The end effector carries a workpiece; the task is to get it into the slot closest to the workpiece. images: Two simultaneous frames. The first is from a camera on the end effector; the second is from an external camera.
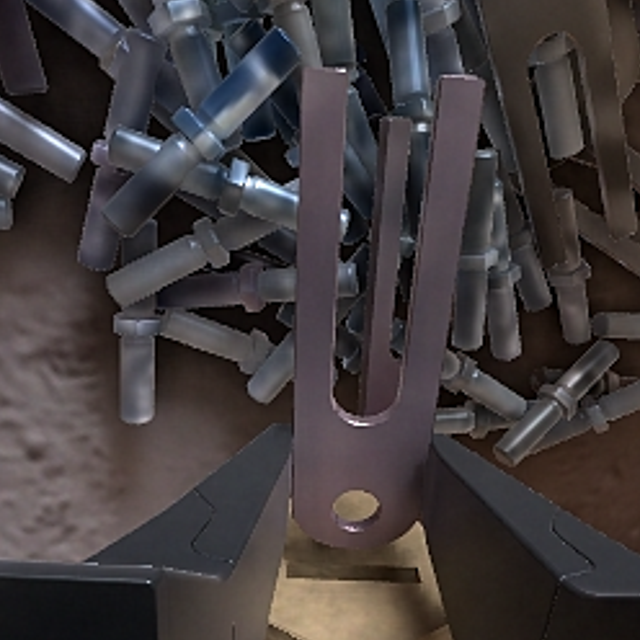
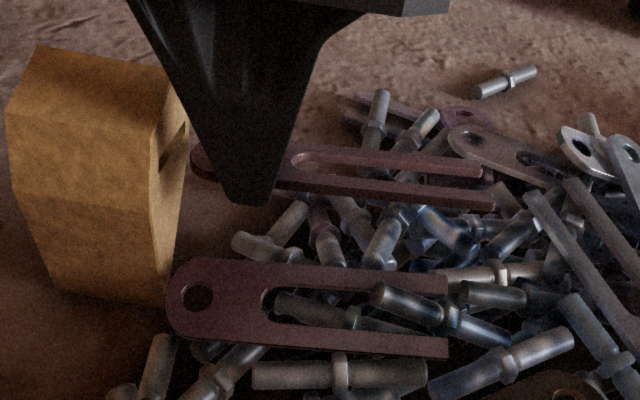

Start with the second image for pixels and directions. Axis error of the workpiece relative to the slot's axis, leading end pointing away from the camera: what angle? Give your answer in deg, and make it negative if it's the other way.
1
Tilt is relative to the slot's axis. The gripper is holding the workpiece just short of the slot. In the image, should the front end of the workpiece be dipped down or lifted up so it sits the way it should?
up
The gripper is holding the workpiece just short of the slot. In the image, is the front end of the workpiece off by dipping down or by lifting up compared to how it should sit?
down
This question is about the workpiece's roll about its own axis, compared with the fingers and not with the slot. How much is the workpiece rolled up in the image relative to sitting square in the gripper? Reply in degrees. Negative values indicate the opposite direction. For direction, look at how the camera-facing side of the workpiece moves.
0
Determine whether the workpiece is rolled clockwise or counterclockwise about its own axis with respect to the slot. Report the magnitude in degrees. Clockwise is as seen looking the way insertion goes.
0°
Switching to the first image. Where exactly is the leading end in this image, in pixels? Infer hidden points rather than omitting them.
(352, 544)
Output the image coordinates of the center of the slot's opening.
(353, 572)
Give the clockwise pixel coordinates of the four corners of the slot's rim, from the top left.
(286, 562), (417, 567), (421, 583), (285, 578)
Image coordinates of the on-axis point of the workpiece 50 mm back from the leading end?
(372, 316)
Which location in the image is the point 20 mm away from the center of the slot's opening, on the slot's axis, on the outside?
(361, 489)
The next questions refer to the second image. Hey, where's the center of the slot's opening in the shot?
(172, 145)
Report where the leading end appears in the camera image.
(191, 153)
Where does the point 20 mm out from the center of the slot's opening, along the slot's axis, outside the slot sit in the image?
(240, 157)
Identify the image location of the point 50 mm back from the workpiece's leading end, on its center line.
(360, 171)
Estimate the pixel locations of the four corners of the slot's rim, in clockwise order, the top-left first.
(185, 119), (184, 133), (158, 174), (158, 159)
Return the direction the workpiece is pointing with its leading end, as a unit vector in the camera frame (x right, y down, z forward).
[-0.99, -0.10, 0.00]
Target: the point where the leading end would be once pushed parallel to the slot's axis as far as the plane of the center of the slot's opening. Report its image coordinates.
(172, 150)
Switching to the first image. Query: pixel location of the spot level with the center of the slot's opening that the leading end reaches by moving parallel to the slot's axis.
(350, 566)
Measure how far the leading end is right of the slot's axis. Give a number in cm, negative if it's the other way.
-0.1
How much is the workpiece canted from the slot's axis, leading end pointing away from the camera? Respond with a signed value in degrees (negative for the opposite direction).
4
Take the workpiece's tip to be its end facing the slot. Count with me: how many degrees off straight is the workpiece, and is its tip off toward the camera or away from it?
4 degrees, away from the camera.
